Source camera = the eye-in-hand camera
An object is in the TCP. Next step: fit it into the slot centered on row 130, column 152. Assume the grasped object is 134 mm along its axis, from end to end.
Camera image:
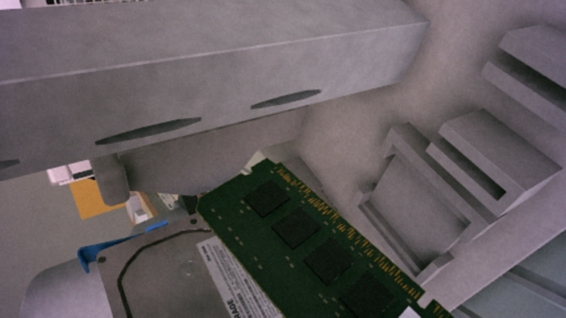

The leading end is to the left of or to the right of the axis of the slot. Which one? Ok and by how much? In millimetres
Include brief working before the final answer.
Leading end at (233, 178), slot at (152, 130)
Gap along the axis ≈ 23.0 mm
Pushed straight in, it lands at (204, 131)
Its miss has a component of 44.5 px to the right
Scale that way ≈ 3.09 px/mm
Offset = 44.5 / 3.09 = 14.4 mm
Answer: 14.4 mm right
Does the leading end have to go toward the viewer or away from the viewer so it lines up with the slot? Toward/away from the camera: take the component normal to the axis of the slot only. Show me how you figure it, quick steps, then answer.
Leading end at (233, 178), slot at (152, 130)
Gap along the axis ≈ 23.0 mm
Pushed straight in, it lands at (204, 131)
Its miss has a component of 24.9 px away from the viewer
Scale that way ≈ 2.13 px/mm
Offset = 24.9 / 2.13 = 11.7 mm
Answer: Toward
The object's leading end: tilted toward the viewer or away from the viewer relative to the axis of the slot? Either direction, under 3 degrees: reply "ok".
ok
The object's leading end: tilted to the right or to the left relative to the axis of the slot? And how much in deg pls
10 degrees left
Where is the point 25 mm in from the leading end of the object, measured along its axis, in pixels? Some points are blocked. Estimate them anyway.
(285, 232)
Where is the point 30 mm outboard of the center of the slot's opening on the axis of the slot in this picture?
(188, 201)
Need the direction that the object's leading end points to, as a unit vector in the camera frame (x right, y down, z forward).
[-0.66, -0.58, 0.48]
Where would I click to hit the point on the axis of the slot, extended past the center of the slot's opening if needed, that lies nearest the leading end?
(178, 182)
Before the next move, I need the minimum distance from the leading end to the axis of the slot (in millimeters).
18.5
